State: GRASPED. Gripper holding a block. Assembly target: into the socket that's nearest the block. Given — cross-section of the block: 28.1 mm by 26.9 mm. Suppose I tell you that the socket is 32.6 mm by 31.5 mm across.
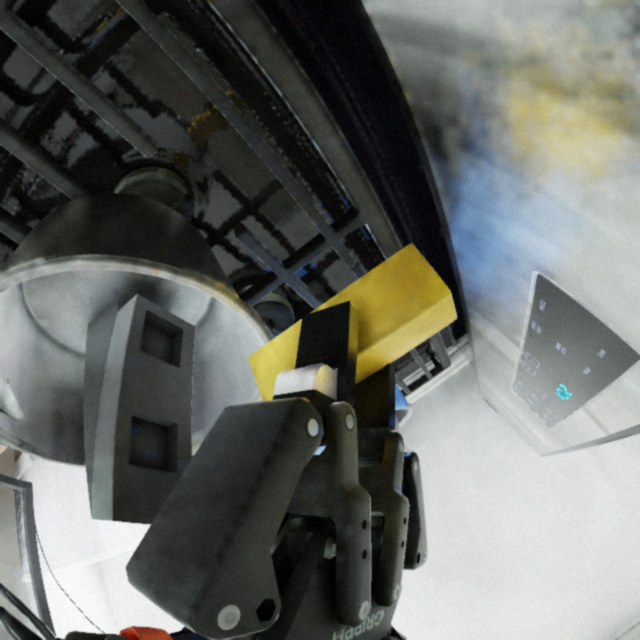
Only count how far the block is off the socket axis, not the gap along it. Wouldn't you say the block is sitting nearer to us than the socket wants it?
No
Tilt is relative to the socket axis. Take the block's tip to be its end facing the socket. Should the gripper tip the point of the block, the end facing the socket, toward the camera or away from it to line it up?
Away from it
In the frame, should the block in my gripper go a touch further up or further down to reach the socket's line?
down
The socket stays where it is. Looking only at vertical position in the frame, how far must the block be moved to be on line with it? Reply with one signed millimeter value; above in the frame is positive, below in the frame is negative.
-3.9 mm
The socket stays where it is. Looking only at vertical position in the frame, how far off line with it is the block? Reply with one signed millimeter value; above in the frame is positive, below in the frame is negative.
+3.9 mm
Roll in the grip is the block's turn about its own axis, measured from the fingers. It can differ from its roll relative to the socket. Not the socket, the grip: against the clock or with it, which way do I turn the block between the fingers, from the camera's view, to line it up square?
with
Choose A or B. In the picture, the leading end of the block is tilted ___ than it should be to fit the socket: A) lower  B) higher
A
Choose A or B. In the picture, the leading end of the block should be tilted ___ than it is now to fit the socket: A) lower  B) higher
B
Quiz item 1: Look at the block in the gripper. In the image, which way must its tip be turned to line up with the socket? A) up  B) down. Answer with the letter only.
A
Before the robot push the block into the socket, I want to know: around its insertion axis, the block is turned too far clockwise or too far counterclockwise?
Too far counterclockwise
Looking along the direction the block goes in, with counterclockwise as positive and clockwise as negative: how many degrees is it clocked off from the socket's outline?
8.1°
